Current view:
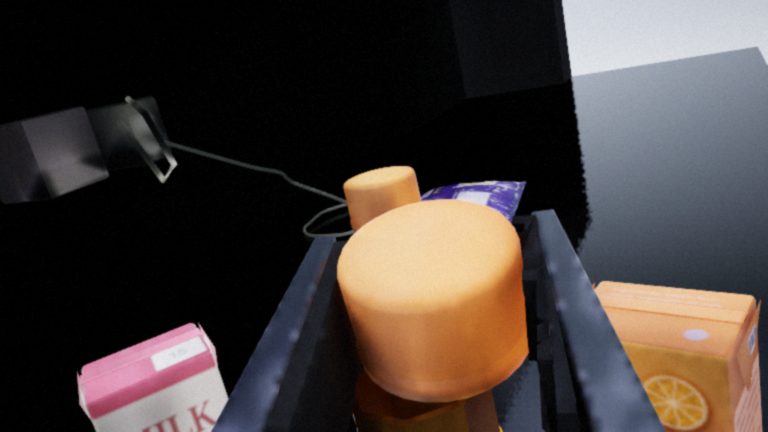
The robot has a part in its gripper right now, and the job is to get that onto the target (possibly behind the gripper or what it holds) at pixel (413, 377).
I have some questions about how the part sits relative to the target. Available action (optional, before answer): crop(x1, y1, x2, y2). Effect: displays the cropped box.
crop(220, 12, 640, 432)
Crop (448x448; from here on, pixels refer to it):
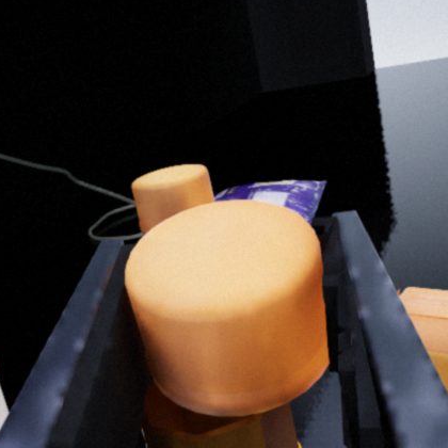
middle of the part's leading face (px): (239, 341)
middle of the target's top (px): (206, 389)
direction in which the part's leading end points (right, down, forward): [0.22, 0.83, 0.52]
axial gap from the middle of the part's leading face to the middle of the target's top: 5.8 mm
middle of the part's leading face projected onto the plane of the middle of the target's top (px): (245, 371)

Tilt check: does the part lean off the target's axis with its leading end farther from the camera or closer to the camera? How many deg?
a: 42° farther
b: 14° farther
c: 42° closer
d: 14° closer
b

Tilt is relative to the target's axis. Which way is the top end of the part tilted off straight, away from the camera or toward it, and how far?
Toward the camera, 14 degrees

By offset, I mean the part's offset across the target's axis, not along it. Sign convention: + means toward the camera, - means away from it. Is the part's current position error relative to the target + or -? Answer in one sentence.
The error is -.

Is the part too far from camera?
Yes
